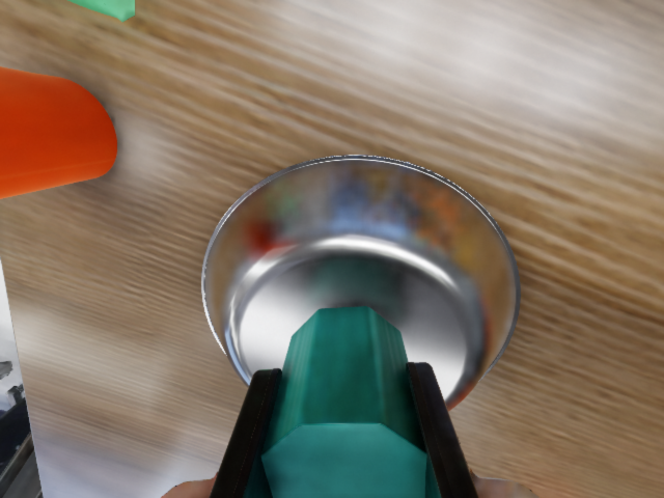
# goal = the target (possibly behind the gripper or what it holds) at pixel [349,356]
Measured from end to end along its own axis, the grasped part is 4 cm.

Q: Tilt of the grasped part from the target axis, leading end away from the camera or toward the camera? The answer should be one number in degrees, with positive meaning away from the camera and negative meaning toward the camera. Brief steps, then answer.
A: If it were straight, the grasped part would be seen about 44° from end-on
It's seen about 42° from end-on
Its back end leans 44 - 42 = 2° toward the camera, so its leading end points away from the camera
Answer: 2
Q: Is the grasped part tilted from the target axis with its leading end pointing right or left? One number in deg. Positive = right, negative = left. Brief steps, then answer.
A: Leading end at (346,351)
30 mm back along its center line: (346,436)
If it were straight, that would be at (340,437)
The difference has a component of 5.9 px right
At about 3.97 px/mm, that's 5.9 / 3.97 = 1.5 mm
Its back end leans asin(1.5 / 30) = 3° that way, so its leading end points left
Answer: -3
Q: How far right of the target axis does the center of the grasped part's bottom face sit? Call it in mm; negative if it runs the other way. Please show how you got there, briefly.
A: Leading end at (346,351), target at (349,356)
Gap along the axis ≈ 3.0 mm
Pushed straight on, it lands at (347,345)
Its miss has a component of 2.8 px left
Scale that way ≈ 2.78 px/mm
Offset = 2.8 / 2.78 = 1.0 mm
Answer: -1.0
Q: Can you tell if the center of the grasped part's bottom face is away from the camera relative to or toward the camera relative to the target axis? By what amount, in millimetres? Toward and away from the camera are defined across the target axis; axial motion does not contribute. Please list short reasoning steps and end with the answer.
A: Leading end at (346,351), target at (349,356)
Gap along the axis ≈ 3.0 mm
Pushed straight on, it lands at (347,345)
Its miss has a component of 10.6 px toward the camera
Scale that way ≈ 2.13 px/mm
Offset = 10.6 / 2.13 = 5.0 mm
Answer: toward, 5.0 mm
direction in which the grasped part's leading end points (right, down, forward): [0.05, -0.38, 0.92]
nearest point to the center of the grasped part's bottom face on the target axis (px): (348,362)
